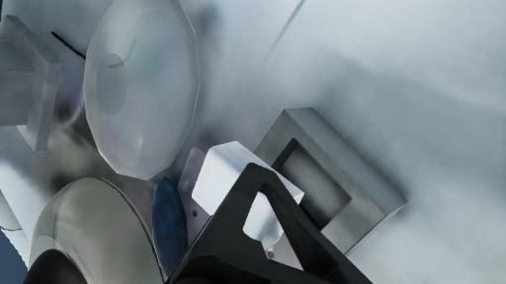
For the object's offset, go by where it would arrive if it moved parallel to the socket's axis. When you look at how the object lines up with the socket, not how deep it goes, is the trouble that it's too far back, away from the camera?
Yes

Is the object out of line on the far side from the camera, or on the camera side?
On the far side from the camera, 9.8 mm.

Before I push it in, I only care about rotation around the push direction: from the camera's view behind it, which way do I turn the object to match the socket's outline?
Clockwise

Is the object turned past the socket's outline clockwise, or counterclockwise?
counterclockwise

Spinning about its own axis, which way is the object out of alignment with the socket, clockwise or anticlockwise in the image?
It's out anticlockwise.

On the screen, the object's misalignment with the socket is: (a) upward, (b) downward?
(a) upward

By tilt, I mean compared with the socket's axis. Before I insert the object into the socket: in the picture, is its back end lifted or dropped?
Dropped
